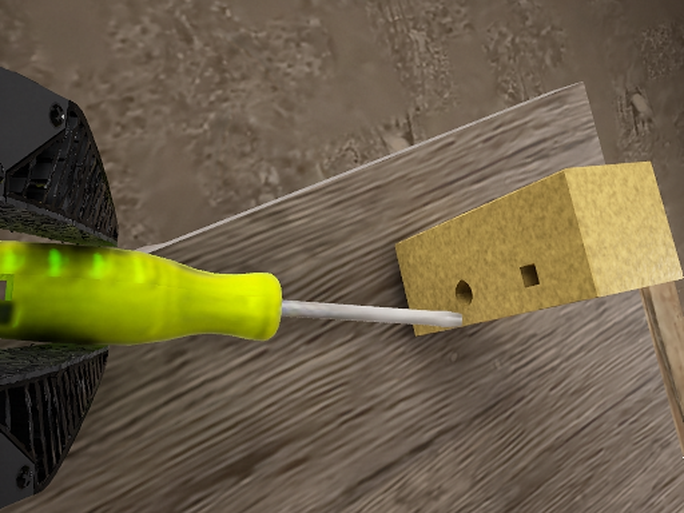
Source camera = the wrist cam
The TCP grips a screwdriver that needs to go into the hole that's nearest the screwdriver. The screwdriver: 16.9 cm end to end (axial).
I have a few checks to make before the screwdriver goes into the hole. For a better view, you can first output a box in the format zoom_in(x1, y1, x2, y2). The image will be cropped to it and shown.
zoom_in(370, 270, 510, 410)
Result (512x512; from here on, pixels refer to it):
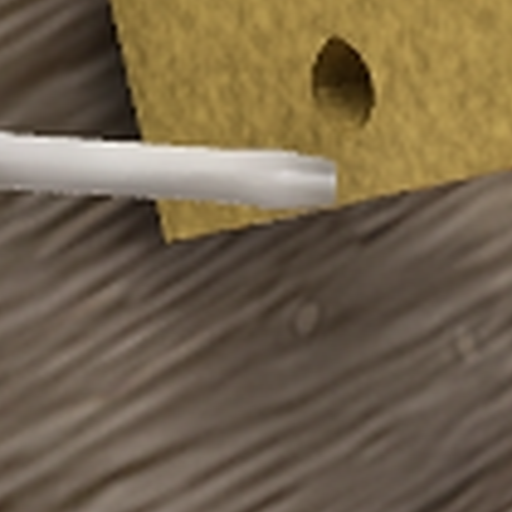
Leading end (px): (332, 183)
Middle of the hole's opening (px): (342, 88)
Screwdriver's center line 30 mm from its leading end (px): (80, 166)
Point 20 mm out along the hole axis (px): (178, 119)
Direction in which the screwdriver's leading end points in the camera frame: [0.87, 0.10, 0.48]
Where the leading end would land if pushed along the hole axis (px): (336, 182)
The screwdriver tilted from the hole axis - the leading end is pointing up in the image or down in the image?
Down
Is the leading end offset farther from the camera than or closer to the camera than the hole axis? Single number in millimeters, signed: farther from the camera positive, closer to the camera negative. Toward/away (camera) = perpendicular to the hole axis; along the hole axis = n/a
4.0
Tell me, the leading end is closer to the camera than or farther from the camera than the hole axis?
Farther
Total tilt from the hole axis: 13°
